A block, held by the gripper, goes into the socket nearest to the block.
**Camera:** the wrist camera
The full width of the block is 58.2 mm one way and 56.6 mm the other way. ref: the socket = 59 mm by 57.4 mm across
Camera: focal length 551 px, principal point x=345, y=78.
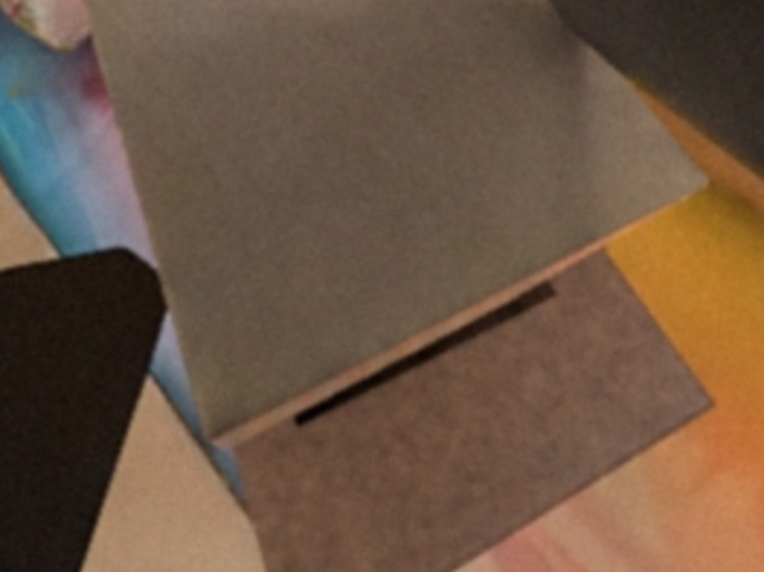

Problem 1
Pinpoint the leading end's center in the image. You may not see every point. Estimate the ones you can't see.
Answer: x=316, y=228

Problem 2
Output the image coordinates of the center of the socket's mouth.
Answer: x=373, y=227

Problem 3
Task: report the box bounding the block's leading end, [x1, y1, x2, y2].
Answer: [136, 81, 504, 452]

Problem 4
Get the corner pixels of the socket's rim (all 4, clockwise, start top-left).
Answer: x=209, y=168, x=426, y=88, x=557, y=294, x=296, y=428

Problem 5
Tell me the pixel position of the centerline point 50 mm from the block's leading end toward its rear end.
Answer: x=361, y=99

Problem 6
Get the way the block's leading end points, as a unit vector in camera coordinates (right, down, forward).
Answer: [-0.16, 0.56, 0.81]

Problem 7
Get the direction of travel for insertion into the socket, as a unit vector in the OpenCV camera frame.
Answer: [-0.03, 0.58, 0.81]

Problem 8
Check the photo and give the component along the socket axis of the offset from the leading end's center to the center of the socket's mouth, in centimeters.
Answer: 1.0 cm

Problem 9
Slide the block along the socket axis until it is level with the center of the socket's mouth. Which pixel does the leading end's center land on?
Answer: x=317, y=244

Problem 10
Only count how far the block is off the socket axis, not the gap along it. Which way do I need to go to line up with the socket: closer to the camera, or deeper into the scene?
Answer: Deeper into the scene.

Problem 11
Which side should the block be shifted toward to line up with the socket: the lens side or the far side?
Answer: the far side

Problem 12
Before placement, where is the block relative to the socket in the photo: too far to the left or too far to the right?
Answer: It's too far to the left.

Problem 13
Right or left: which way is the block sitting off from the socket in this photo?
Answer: left

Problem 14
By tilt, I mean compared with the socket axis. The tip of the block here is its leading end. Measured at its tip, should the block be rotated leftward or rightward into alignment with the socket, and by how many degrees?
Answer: Rightward, 8°

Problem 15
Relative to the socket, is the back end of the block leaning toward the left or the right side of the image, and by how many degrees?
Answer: Toward the right side, 8 degrees

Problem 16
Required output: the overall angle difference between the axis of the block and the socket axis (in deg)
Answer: 8°
